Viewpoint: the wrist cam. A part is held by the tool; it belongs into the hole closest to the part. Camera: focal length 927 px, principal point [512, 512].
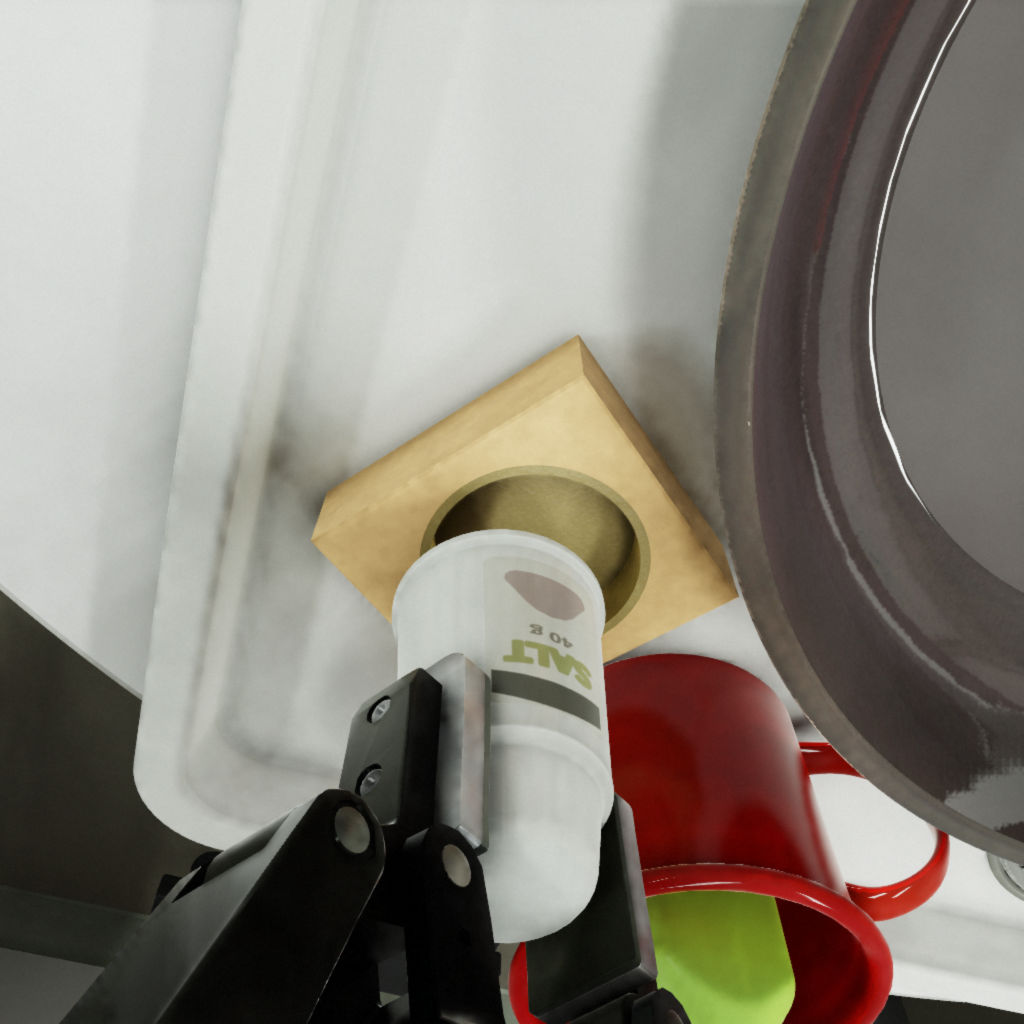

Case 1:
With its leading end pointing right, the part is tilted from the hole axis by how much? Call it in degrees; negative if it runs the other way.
-3
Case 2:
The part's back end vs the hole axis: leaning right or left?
Right
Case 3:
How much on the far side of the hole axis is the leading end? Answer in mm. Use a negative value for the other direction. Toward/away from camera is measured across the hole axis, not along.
-2.1
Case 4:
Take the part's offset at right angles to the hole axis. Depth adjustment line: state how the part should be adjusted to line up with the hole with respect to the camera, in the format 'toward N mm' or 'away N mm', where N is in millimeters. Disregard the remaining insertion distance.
away 2.1 mm
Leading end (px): [498, 614]
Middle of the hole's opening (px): [534, 565]
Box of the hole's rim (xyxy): [430, 474, 640, 645]
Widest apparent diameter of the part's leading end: 212 px
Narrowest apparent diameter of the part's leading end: 164 px
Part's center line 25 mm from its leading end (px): [501, 696]
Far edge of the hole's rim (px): [533, 645]
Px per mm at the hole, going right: 4.2
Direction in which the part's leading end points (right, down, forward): [-0.03, -0.55, 0.84]
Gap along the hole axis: 21.4 mm
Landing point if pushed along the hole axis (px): [500, 557]
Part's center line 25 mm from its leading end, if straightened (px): [495, 695]
